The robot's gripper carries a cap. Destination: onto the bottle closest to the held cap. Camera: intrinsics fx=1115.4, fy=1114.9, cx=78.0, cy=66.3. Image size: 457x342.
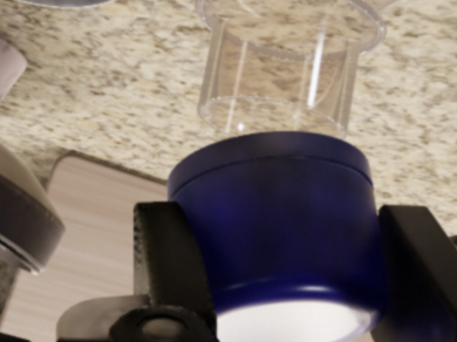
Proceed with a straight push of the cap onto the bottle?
No. Tilt the cap's rear end 15 degrees to the left and 10 degrees further from the camera, pivoting on its leading end. Move the cap 0.9 mm to the left and 14.2 mm further from the camera. Then slide it straight on.
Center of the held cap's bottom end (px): [267, 177]
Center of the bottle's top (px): [271, 123]
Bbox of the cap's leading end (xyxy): [166, 129, 369, 219]
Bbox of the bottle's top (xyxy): [197, 94, 347, 149]
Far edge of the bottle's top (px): [267, 146]
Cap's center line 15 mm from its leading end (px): [278, 270]
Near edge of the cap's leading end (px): [270, 130]
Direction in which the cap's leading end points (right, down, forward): [-0.02, -0.85, 0.53]
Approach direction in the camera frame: [0.22, -0.91, 0.34]
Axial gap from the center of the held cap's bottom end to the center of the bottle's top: 13.8 mm
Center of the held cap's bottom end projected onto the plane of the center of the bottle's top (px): [281, 94]
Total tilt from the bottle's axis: 18 degrees
